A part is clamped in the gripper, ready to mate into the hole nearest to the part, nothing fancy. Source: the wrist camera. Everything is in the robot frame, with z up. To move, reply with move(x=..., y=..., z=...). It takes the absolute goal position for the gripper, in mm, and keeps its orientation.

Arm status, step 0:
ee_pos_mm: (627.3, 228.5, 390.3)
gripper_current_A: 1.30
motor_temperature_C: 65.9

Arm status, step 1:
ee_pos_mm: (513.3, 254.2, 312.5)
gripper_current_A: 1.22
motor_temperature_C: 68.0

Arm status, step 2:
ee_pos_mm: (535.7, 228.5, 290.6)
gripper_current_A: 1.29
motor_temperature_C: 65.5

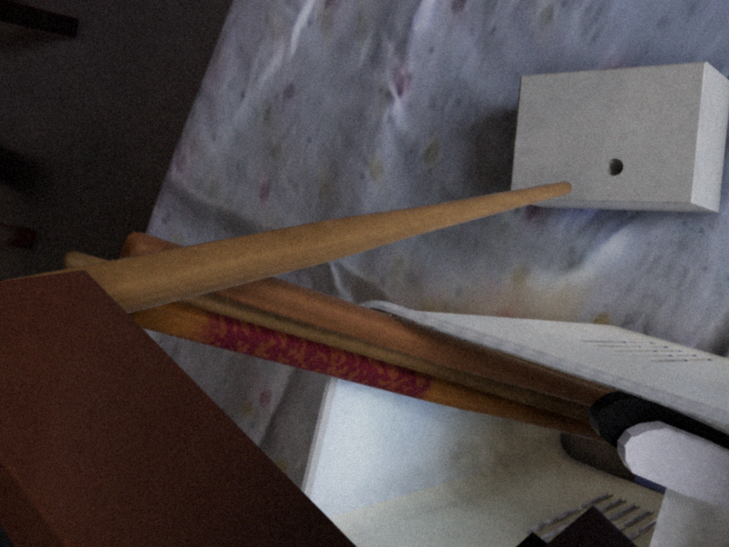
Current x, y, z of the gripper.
(535.7, 228.5, 290.6)
